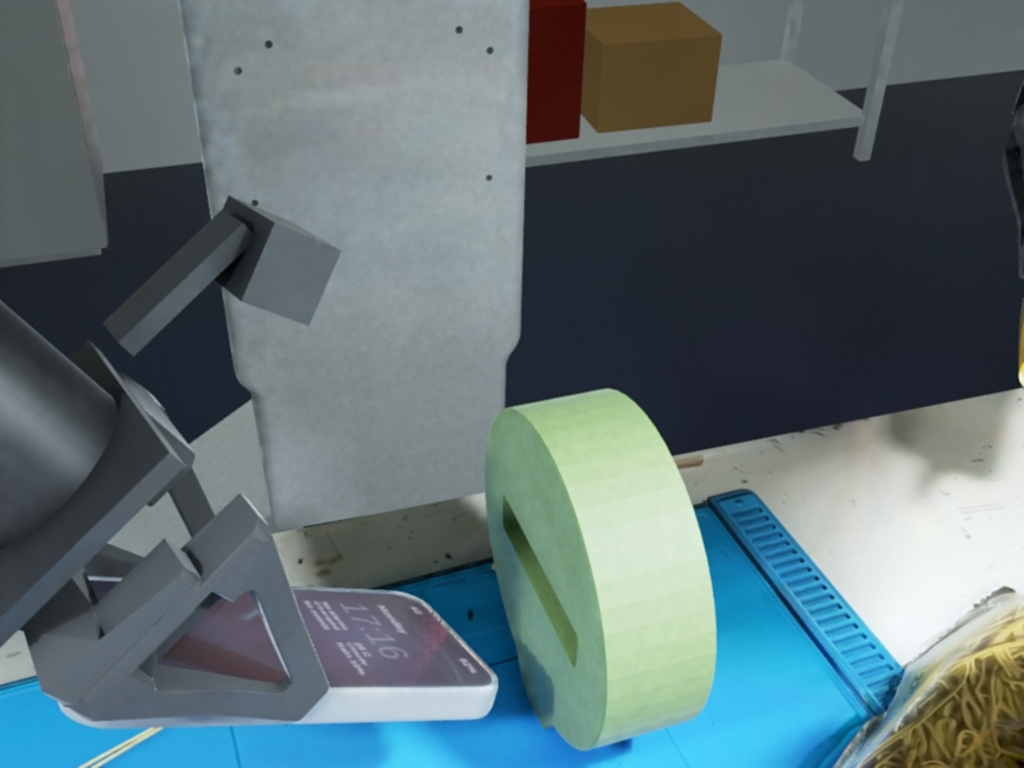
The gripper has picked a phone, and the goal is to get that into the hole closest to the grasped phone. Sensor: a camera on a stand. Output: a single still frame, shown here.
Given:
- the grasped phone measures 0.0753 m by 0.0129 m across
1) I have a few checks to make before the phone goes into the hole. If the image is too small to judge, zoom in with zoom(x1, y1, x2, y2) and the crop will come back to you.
zoom(100, 188, 680, 768)
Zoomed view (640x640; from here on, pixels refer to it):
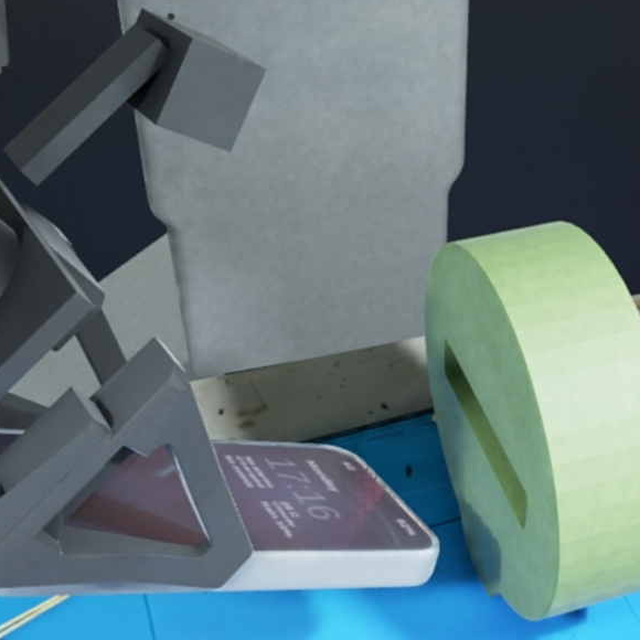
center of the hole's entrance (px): (482, 429)
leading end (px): (394, 511)
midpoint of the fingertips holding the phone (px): (186, 505)
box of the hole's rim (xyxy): [444, 335, 527, 534]
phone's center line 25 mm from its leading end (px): (330, 510)
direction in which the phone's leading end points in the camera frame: [0.81, 0.15, 0.57]
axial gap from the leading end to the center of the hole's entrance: 34 mm
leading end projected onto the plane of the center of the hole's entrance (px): (488, 487)
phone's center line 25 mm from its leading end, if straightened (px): (323, 529)
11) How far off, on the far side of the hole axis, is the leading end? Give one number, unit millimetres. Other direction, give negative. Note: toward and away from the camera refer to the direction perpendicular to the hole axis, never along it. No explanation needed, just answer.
+10
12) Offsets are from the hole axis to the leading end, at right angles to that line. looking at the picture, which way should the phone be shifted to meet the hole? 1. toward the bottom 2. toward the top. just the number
2
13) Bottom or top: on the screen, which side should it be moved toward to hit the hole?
top
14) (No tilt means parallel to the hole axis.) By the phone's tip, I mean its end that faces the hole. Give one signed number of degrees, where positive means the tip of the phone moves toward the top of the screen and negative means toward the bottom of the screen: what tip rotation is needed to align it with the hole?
13
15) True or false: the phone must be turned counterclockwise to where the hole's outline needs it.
False
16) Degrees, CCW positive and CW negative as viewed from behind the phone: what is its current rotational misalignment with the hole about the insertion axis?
16°
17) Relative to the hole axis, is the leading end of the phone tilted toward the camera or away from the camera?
away
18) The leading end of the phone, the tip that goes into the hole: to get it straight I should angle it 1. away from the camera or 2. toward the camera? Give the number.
2
